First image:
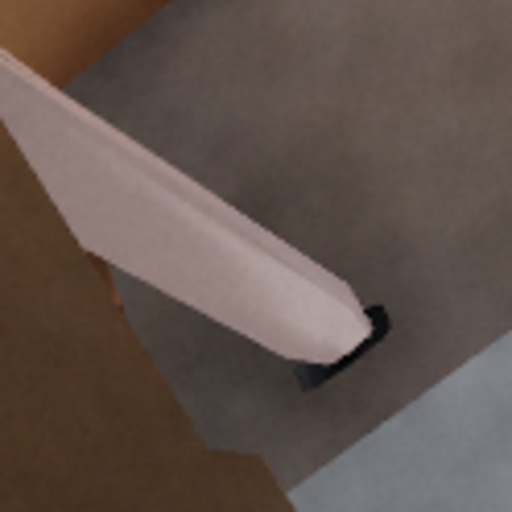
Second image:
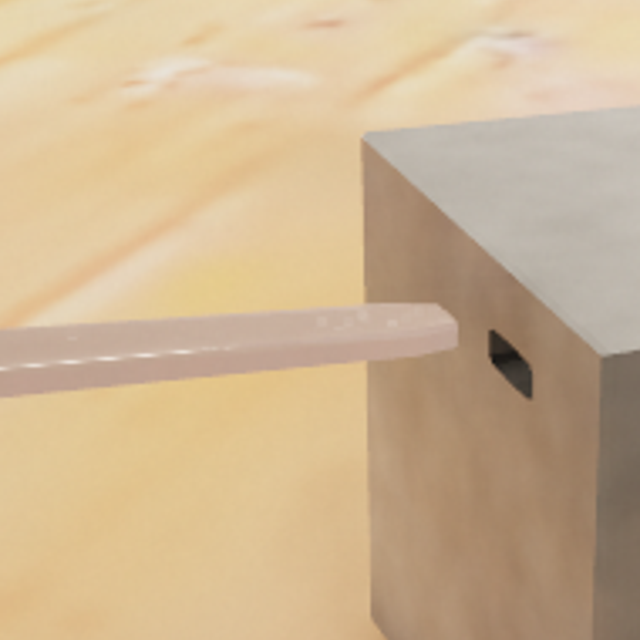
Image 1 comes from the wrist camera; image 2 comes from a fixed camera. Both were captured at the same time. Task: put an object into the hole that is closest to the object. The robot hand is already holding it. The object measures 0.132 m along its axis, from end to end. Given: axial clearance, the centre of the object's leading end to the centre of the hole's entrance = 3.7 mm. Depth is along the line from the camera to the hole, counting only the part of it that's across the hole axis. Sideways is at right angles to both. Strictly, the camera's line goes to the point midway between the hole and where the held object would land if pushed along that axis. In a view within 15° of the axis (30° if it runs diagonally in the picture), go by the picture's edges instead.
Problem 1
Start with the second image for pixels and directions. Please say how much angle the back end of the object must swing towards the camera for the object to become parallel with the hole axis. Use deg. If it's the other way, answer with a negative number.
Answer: -5

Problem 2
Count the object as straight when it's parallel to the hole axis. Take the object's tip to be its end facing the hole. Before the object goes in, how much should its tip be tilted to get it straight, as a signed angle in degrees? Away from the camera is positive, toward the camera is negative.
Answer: -5°
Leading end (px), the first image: [344, 337]
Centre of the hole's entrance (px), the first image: [342, 347]
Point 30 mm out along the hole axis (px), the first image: [30, 107]
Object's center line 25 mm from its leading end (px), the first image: [81, 177]
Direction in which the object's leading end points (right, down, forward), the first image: [0.61, 0.46, 0.65]
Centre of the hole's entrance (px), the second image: [510, 364]
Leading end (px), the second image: [445, 325]
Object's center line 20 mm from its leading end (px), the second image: [108, 353]
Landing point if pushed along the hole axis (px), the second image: [500, 317]
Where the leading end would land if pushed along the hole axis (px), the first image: [378, 364]
